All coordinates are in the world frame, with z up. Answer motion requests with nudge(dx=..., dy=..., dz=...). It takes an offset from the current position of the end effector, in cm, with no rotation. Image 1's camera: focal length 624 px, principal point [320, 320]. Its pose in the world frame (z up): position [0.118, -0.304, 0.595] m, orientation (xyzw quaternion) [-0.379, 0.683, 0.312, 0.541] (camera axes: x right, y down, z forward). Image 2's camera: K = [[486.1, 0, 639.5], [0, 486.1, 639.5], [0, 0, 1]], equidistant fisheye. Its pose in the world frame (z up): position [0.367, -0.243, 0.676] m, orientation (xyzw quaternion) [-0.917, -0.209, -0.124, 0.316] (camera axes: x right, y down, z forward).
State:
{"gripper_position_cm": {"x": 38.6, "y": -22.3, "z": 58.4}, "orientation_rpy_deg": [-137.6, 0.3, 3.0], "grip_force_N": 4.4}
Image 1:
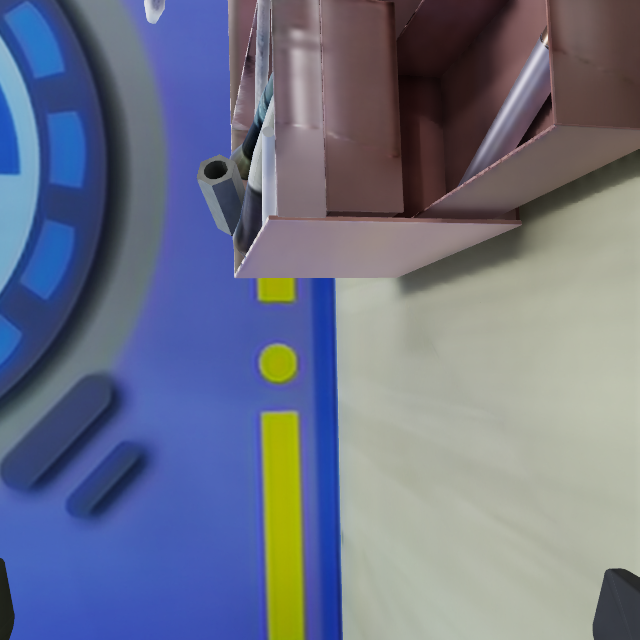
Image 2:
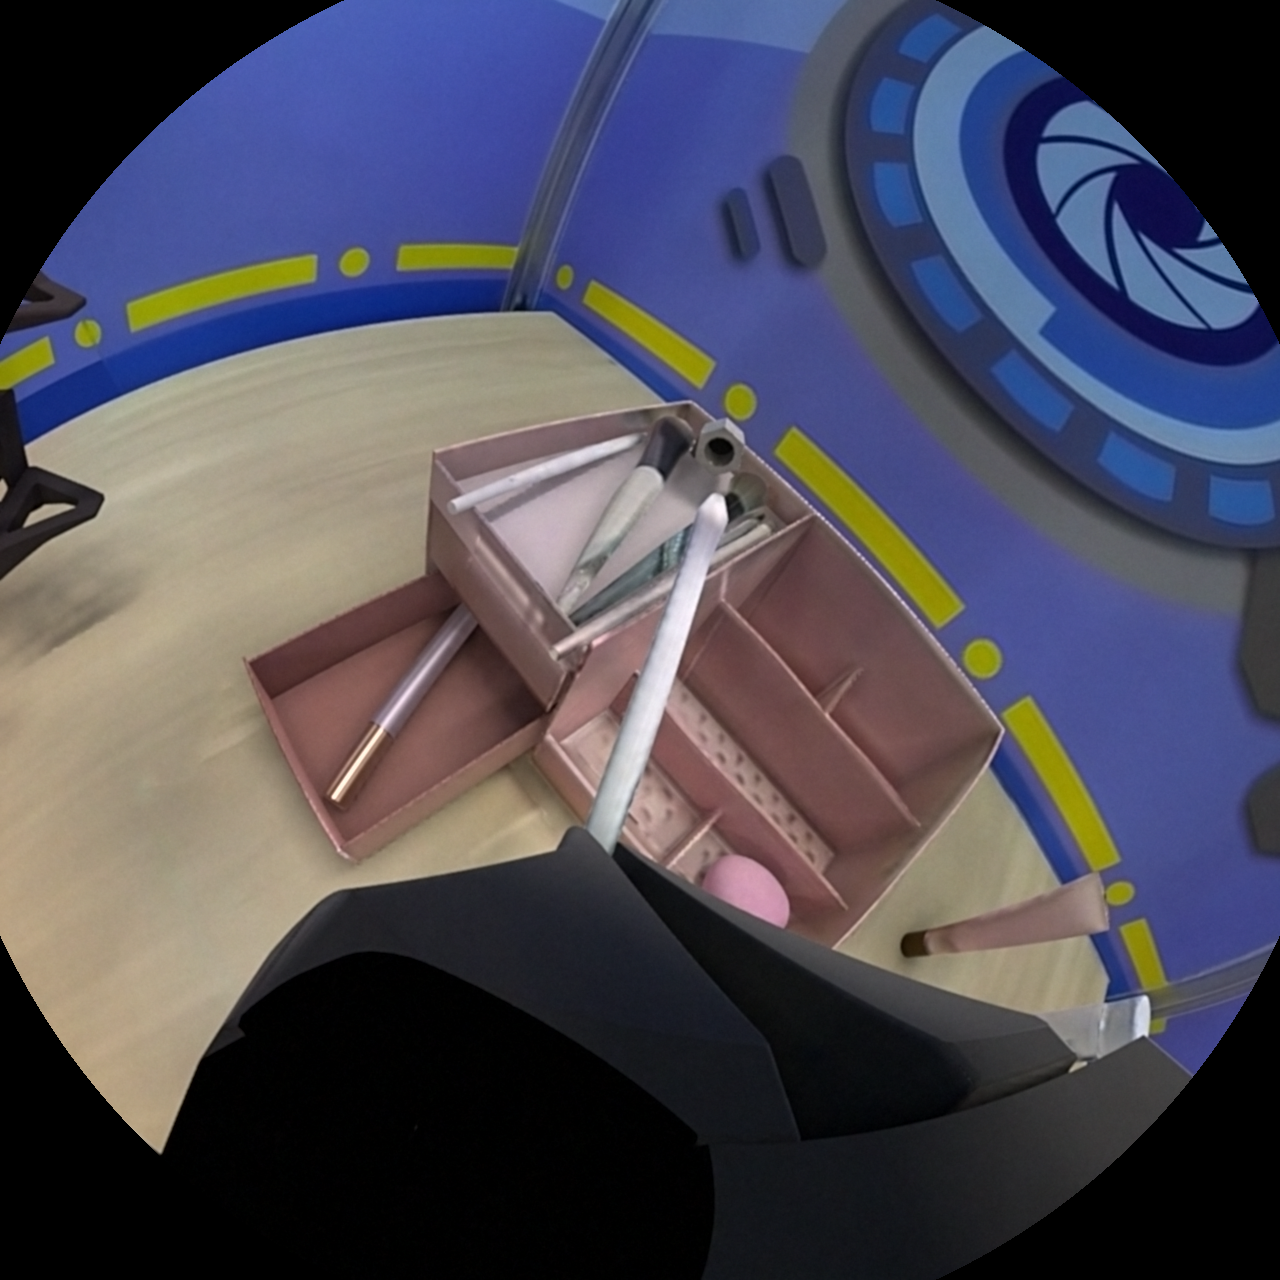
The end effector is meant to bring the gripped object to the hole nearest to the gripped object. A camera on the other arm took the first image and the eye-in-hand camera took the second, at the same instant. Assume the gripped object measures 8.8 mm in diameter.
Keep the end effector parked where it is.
nudge(dx=0.0, dy=0.0, dz=0.0)
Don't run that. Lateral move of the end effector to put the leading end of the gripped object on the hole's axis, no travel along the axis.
nudge(dx=-0.1, dy=-0.1, dz=-0.3)
